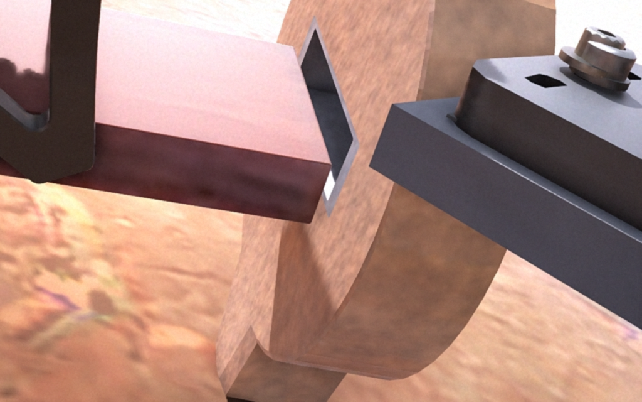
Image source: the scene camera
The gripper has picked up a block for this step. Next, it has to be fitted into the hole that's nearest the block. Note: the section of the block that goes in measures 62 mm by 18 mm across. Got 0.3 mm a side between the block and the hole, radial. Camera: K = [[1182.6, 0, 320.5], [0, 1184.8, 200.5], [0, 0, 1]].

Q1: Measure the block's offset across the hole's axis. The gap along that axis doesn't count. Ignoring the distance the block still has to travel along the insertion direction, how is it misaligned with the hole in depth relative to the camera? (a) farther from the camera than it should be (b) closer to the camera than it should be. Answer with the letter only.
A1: b
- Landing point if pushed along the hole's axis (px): [319, 134]
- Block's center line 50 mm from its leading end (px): [114, 95]
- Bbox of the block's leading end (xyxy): [277, 46, 333, 225]
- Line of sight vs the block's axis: 74.0 degrees

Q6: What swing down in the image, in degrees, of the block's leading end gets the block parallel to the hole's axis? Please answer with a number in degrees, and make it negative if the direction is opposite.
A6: 2.9

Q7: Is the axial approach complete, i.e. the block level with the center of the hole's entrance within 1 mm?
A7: No

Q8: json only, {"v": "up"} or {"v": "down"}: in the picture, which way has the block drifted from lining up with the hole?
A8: {"v": "down"}

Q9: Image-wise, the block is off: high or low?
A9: Low
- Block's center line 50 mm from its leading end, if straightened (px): [116, 85]
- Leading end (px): [302, 130]
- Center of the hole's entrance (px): [321, 108]
